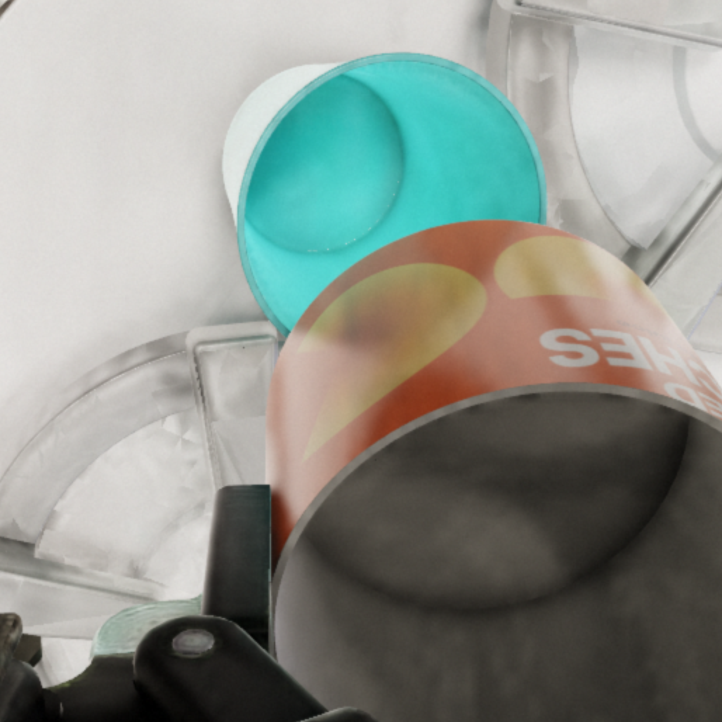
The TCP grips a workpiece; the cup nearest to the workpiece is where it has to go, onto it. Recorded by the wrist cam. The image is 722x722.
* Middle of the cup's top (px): x=394, y=221
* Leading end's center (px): x=472, y=417
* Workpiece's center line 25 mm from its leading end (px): x=497, y=499
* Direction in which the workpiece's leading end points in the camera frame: [0.01, -0.51, 0.86]
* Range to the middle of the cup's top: 19.4 cm
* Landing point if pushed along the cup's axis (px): x=458, y=402
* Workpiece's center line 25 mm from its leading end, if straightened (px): x=524, y=475
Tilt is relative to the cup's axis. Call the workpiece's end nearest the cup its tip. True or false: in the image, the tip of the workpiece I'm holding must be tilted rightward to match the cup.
False
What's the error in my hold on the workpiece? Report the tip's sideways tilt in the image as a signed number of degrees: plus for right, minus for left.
8°
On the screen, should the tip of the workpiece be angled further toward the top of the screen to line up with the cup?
No
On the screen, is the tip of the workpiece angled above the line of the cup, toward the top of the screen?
Yes
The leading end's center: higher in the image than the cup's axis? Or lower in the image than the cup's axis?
Lower
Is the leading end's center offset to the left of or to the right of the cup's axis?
Right
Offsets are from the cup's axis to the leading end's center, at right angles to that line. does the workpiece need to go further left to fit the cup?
yes
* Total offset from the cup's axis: 31.9 mm
